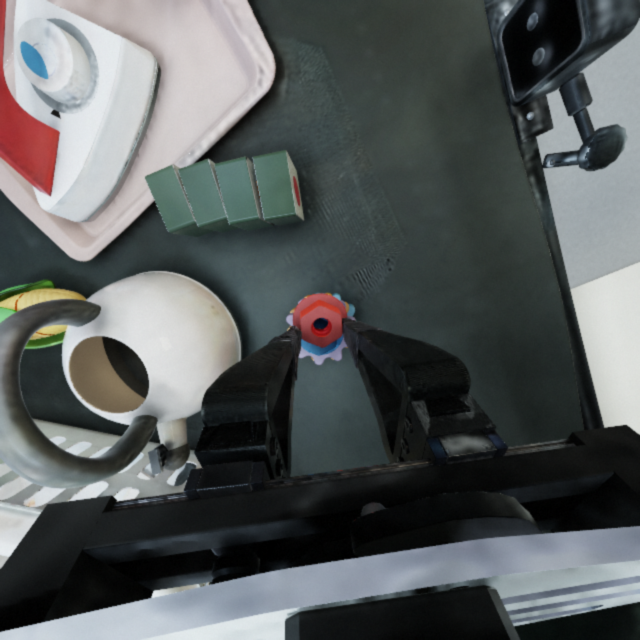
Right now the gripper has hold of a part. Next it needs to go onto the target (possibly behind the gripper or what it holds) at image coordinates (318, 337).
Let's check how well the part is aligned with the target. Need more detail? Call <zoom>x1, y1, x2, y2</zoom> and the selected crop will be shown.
<zoom>250, 250, 390, 390</zoom>
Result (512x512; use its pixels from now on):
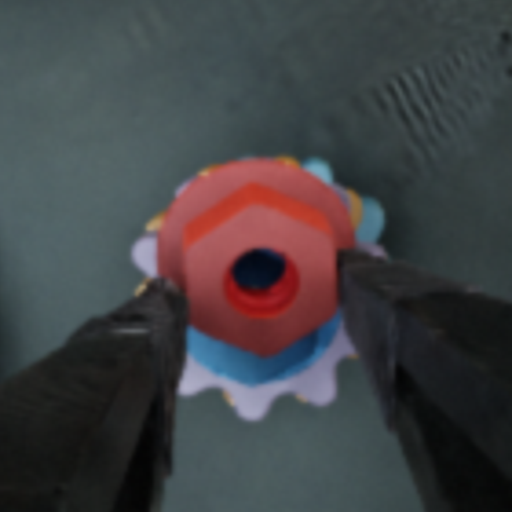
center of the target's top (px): (249, 318)
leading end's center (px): (256, 253)
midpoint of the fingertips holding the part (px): (259, 280)
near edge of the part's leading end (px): (286, 160)
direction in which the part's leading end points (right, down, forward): [-0.07, -0.38, 0.92]
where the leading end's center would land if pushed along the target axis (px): (258, 246)
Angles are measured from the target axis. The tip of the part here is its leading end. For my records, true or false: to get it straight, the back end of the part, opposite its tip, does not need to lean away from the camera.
True
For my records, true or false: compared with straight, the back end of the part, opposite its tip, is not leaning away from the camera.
False
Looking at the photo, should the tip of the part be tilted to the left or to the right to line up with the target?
To the right.
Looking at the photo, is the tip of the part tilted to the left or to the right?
To the left.
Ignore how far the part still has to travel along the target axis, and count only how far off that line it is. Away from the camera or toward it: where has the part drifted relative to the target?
Toward it
